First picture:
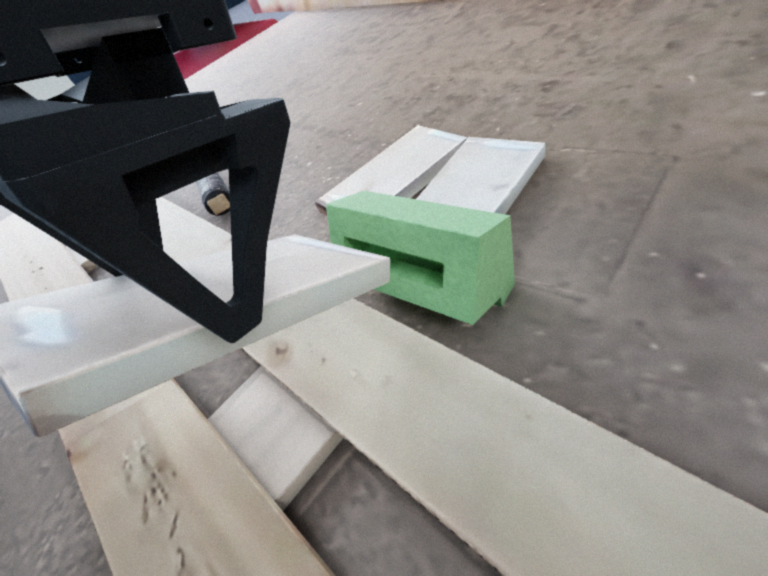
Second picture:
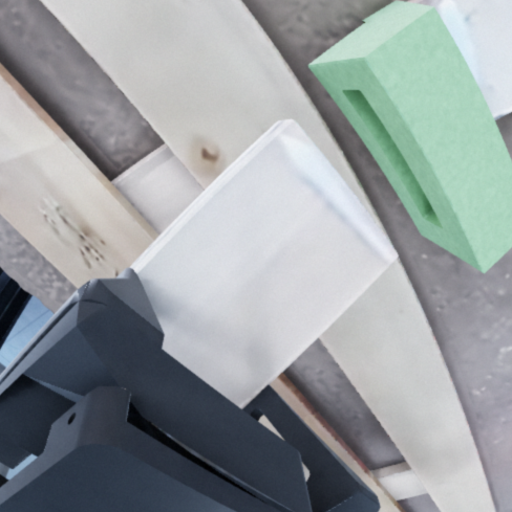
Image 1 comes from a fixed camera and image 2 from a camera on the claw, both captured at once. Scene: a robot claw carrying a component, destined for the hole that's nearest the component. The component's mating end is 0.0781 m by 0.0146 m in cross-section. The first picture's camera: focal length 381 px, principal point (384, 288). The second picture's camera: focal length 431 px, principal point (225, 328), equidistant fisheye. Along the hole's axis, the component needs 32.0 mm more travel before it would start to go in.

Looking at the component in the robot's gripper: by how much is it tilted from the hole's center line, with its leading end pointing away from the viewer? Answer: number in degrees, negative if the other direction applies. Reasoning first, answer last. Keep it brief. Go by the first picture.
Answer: If it were straight, the component would be seen about 52° from end-on
It's seen about 47° from end-on
Its back end leans 52 - 47 = 5° toward the viewer, so its leading end points away from the viewer
Final answer: 5

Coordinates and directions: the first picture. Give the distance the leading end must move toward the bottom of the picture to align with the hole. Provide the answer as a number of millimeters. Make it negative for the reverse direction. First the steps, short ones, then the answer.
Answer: Leading end at (339, 256), hole at (389, 261)
Gap along the axis ≈ 32.0 mm
Pushed straight in, it lands at (373, 239)
Its miss has a component of 26.8 px toward the top of the picture
Scale that way ≈ 1.52 px/mm
Offset = 26.8 / 1.52 = 17.6 mm
Final answer: 17.6

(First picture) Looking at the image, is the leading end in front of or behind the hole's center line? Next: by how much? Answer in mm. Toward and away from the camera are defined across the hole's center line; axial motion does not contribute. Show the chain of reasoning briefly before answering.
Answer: The first picture: leading end at (339, 256), hole at (389, 261)
The second picture: leading end at (346, 189), hole at (397, 161)
Let g be the gap along the axis, d the offset away from the first picture's camera, and s the offset downward in the first picture
s ≈ -17.6 mm
In the first picture it looks 24.4 mm out along the axis: 0.71 g + 0.7 d + 0.03 s = 24.4
In the second picture it looks -5.0 mm across the axis (down is positive): -0.99 d + 0.11 s = -5.0
Solving: g = 32.1 mm, d = 3.1 mm
Final answer: 3.1 mm behind

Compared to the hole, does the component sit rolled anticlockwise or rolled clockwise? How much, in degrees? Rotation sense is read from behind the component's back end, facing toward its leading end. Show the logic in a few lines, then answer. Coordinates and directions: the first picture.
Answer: Across its leading end, its midline runs from (339, 244) to (340, 267)
Matched to the hole, that would run from (339, 244) to (339, 267)
So it's rolled about 2° anticlockwise
Final answer: 2° anticlockwise
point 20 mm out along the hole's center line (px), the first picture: (369, 272)
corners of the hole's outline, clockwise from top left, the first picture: (343, 236), (443, 263), (442, 290), (345, 259)
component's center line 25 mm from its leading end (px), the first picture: (308, 266)
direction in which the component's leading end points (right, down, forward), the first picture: [0.62, -0.29, 0.73]
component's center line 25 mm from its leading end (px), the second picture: (305, 229)
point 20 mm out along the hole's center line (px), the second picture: (367, 187)
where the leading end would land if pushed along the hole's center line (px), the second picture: (399, 143)
